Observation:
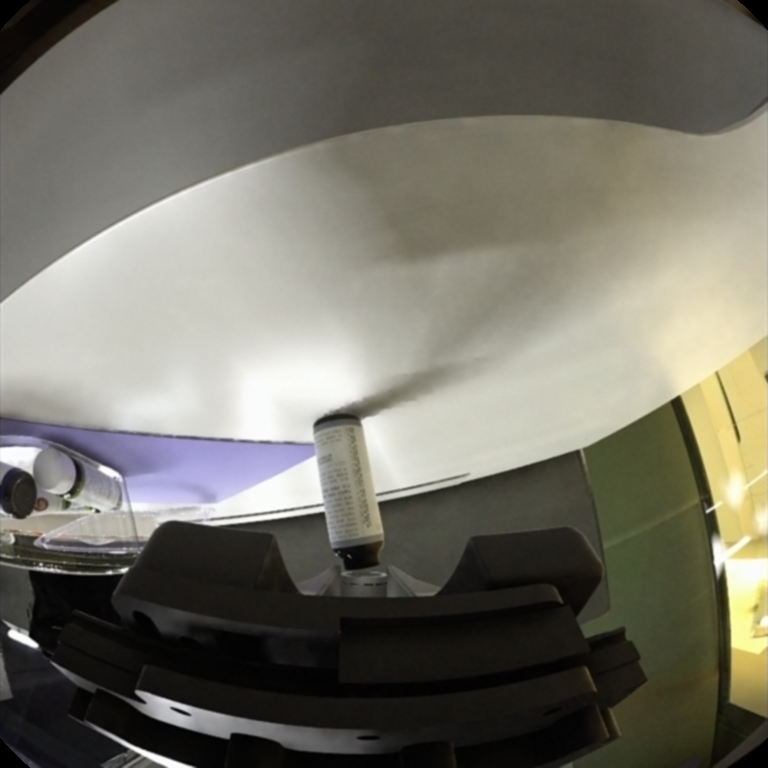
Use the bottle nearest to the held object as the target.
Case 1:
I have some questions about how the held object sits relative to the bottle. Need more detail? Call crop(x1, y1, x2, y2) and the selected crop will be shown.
crop(310, 530, 410, 630)
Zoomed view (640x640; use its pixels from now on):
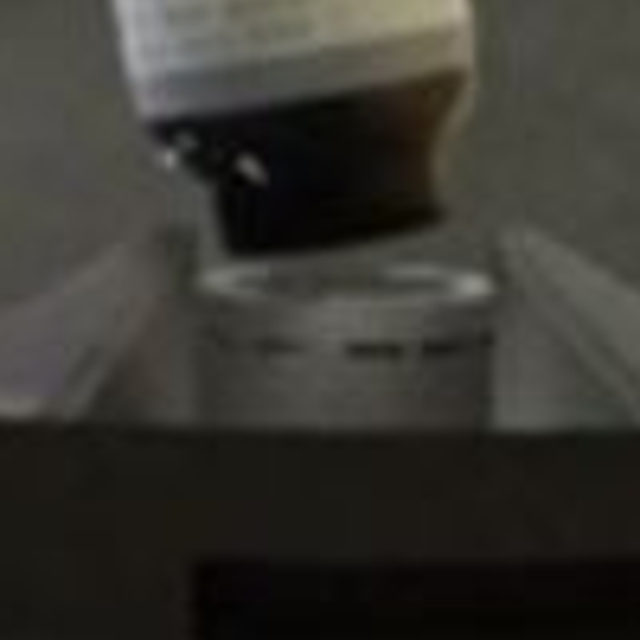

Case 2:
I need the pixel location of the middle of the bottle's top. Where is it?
[337, 236]

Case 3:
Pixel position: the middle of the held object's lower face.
[345, 283]

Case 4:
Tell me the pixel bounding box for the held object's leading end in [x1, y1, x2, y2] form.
[193, 265, 498, 303]

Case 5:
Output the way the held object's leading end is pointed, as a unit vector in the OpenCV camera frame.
[0.01, -0.92, 0.39]

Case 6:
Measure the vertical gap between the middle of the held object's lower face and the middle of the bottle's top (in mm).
3.5

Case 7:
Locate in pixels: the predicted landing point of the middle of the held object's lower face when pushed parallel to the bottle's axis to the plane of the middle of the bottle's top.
[335, 236]

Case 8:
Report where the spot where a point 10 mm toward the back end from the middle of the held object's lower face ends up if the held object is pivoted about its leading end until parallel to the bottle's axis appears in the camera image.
[372, 416]

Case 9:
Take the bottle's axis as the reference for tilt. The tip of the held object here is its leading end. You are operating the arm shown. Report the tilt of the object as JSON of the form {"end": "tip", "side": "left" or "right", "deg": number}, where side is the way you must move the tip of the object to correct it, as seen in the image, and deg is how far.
{"end": "tip", "side": "left", "deg": 12}

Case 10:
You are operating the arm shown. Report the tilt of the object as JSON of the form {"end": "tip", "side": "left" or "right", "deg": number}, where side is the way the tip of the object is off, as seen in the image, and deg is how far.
{"end": "tip", "side": "right", "deg": 12}

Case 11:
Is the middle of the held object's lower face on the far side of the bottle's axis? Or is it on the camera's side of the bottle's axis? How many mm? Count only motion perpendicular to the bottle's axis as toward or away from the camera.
Hard to tell from this view: somewhere between 2.0 mm to the camera's side and 17.0 mm to the far side. A closer look or another angle would help.
